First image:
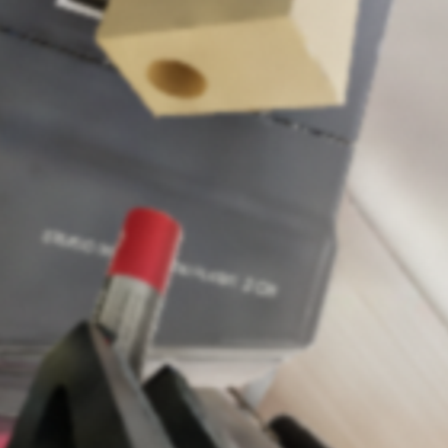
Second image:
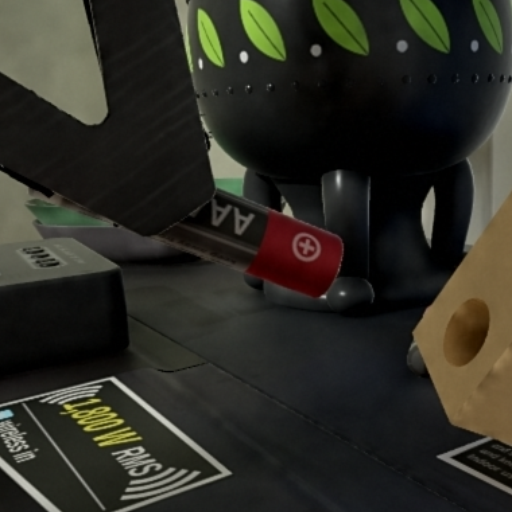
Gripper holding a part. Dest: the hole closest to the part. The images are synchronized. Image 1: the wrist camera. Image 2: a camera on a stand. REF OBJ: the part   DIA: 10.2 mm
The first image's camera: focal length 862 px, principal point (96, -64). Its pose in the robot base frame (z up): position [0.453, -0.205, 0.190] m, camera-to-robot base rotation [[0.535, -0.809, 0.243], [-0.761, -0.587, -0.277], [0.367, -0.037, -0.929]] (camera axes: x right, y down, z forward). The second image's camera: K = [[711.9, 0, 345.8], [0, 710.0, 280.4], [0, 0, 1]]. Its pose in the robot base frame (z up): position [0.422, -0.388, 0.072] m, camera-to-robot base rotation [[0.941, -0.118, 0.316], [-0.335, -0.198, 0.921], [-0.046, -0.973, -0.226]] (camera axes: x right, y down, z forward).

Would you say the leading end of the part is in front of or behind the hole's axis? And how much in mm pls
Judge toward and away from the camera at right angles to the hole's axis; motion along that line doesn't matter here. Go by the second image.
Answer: In front, 3.5 mm
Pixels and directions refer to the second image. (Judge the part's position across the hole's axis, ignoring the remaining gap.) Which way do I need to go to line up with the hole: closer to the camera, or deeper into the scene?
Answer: Deeper into the scene.
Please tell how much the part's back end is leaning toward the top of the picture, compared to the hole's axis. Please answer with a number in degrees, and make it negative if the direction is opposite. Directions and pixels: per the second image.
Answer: -1
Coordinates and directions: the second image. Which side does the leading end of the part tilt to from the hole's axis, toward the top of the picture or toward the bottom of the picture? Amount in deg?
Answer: Up, 1°
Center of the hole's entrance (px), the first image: (176, 79)
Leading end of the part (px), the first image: (157, 215)
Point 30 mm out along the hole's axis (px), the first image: (135, 215)
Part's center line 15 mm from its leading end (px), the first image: (132, 296)
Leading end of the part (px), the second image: (335, 270)
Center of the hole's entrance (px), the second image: (465, 332)
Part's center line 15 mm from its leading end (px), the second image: (246, 236)
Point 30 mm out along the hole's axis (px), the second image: (316, 271)
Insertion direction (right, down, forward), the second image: [0.85, 0.35, 0.39]
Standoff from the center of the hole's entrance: 28.4 mm
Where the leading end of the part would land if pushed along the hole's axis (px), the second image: (478, 329)
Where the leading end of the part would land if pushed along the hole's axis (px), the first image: (193, 86)
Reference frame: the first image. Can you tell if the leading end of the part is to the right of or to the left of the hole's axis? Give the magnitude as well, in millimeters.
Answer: Right, 3.7 mm
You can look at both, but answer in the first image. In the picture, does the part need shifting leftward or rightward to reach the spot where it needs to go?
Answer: It needs shifting leftward.
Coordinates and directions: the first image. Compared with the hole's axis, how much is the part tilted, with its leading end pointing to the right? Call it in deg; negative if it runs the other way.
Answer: +1
